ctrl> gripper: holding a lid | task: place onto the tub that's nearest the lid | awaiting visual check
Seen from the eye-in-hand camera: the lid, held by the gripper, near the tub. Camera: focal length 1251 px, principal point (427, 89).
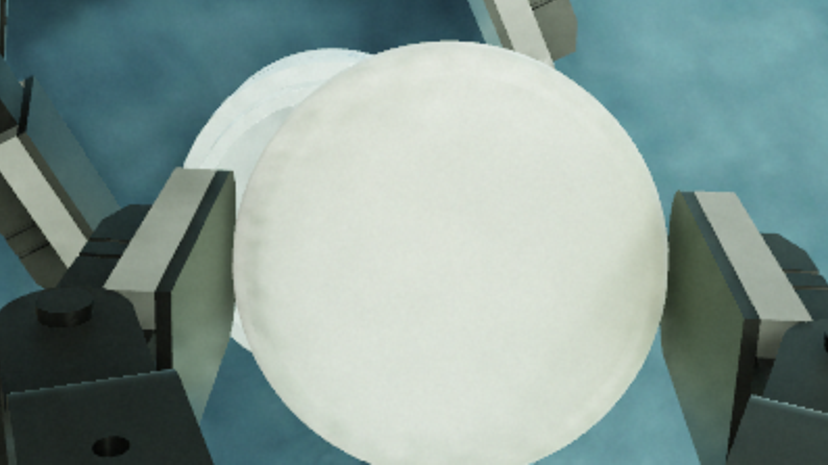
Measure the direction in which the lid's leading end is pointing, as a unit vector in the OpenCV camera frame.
[-0.01, -0.05, 1.00]
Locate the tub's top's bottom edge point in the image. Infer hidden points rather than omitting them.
(336, 376)
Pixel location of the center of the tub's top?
(334, 232)
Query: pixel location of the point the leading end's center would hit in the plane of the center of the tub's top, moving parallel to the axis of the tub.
(434, 216)
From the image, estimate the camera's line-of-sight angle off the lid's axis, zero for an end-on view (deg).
10 degrees
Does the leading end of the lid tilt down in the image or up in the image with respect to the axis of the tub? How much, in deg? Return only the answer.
Down, 4 degrees
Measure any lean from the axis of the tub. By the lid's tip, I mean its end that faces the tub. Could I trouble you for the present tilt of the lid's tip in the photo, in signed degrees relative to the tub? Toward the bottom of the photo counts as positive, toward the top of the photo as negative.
+4°
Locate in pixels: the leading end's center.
(448, 250)
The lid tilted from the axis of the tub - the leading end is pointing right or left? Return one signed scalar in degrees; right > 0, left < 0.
4
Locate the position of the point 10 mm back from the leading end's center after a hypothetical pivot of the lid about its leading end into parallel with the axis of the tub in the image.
(456, 268)
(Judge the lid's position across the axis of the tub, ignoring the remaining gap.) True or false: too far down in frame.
False
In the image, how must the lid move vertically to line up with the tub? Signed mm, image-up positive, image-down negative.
-2 mm
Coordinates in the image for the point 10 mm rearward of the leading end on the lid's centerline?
(450, 263)
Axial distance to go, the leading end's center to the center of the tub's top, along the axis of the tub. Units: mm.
Unclear when looking along the axis: roughly 17 to 36 mm. A side view would help.
